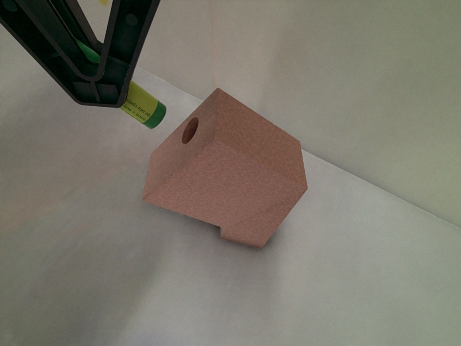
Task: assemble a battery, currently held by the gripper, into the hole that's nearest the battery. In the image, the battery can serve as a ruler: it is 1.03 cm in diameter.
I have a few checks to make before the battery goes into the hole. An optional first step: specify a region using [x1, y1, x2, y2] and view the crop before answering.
[100, 80, 210, 190]
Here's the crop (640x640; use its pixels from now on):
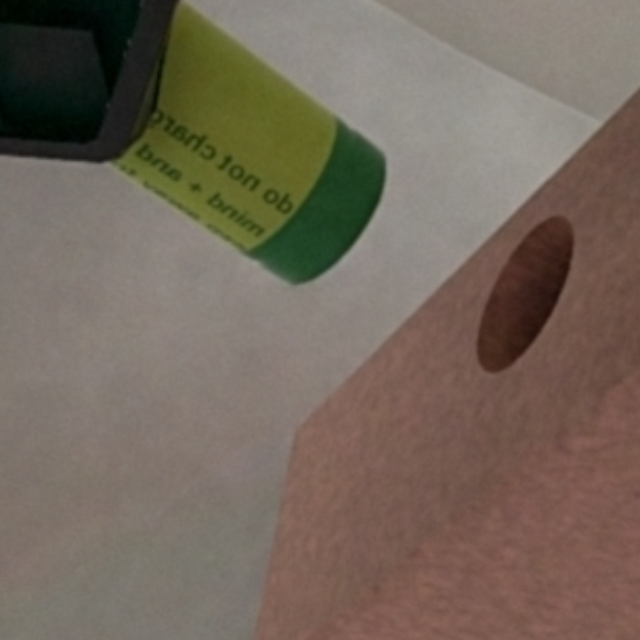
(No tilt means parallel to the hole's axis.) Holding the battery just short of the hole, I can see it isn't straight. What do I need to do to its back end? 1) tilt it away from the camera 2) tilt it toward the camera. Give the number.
1
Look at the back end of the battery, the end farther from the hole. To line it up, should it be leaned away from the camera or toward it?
Away
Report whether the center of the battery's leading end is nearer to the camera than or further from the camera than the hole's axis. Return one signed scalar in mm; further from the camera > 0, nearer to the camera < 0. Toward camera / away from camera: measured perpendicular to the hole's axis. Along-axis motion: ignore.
1.1
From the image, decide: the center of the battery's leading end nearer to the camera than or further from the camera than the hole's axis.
Further
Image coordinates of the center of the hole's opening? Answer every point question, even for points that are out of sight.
x=524, y=294
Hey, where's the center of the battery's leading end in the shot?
x=351, y=229
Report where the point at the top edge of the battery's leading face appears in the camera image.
x=396, y=161
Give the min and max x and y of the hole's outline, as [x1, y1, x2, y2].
[476, 215, 574, 373]
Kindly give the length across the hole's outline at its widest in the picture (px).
174 px
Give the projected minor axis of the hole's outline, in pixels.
65 px
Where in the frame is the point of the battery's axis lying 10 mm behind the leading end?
x=216, y=133
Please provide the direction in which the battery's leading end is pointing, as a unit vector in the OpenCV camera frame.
[0.64, 0.45, 0.62]
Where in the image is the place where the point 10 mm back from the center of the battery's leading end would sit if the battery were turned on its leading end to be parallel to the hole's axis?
x=201, y=151
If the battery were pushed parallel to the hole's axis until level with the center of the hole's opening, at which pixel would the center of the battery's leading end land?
x=508, y=310
